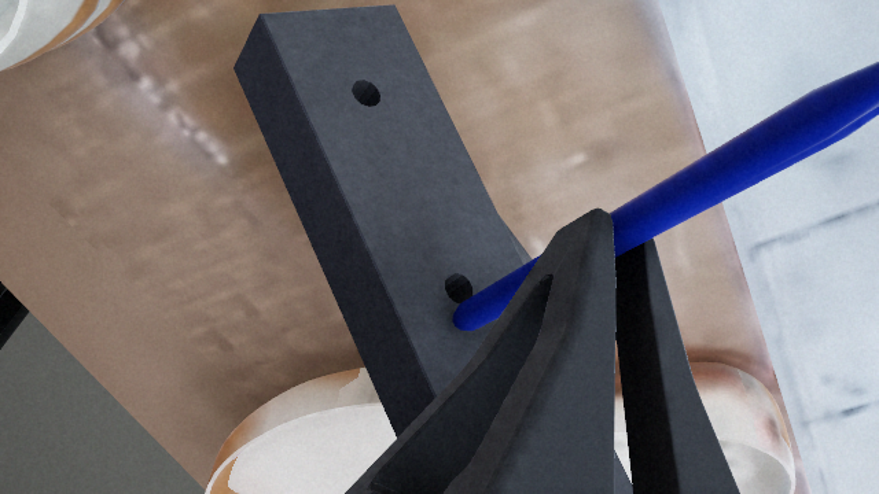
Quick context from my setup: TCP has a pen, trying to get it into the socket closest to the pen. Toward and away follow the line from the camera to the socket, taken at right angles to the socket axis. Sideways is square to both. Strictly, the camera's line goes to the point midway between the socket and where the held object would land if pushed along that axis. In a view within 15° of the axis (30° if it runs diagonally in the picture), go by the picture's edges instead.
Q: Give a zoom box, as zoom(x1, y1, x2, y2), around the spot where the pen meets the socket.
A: zoom(390, 260, 570, 440)
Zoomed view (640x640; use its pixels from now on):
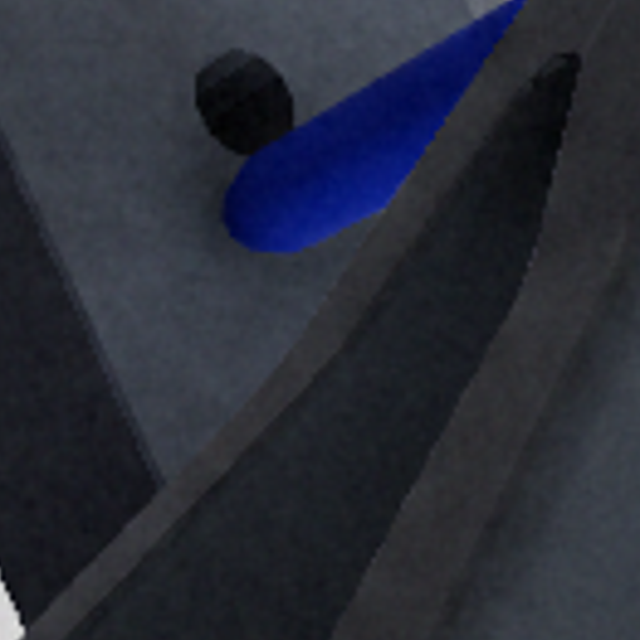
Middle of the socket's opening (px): (245, 102)
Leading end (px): (257, 213)
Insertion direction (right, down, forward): [-0.49, 0.38, 0.78]
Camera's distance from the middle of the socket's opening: 20.1 cm
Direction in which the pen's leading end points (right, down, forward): [-0.42, 0.33, 0.84]

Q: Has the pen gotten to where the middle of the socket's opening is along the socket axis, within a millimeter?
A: Yes
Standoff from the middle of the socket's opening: 1 mm
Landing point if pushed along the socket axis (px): (250, 217)

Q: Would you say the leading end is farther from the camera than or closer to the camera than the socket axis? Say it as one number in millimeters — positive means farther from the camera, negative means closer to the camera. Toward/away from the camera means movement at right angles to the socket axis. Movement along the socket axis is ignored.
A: -5

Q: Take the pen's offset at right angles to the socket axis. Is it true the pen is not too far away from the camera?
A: Yes

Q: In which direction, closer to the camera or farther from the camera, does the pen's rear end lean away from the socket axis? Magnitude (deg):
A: Closer, 6°

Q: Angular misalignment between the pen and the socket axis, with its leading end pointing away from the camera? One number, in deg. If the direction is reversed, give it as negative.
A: 6

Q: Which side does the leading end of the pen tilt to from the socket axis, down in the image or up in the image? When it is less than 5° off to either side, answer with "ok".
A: ok
